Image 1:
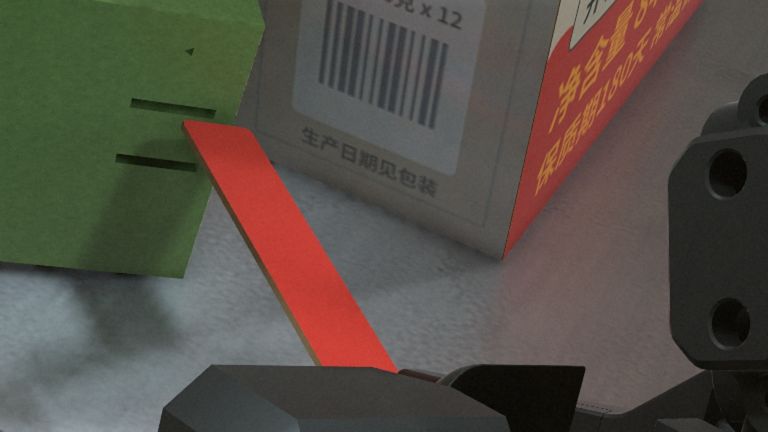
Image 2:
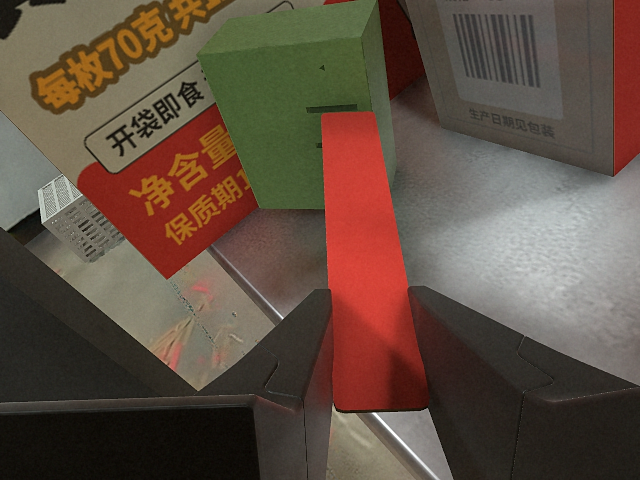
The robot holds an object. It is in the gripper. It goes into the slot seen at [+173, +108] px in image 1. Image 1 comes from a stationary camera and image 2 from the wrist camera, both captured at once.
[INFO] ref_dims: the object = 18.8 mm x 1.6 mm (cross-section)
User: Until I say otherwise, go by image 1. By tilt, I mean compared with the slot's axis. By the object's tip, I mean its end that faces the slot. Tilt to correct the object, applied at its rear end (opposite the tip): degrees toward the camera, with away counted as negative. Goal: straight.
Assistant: 8°

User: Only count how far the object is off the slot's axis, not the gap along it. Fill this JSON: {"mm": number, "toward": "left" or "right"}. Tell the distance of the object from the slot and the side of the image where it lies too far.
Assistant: {"mm": 8.4, "toward": "right"}

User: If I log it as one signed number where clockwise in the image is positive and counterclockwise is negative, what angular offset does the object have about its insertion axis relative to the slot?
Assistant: 11°

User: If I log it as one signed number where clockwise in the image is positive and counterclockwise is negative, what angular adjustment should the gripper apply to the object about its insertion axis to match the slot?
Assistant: -11°

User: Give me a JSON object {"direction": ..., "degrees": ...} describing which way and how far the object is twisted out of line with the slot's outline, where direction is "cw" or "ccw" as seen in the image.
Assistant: {"direction": "cw", "degrees": 11}

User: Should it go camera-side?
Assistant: Yes.

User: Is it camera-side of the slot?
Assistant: No.

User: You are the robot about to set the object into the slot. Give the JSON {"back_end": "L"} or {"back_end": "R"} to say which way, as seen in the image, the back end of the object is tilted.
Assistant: {"back_end": "R"}

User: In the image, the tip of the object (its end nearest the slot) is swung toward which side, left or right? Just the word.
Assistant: left
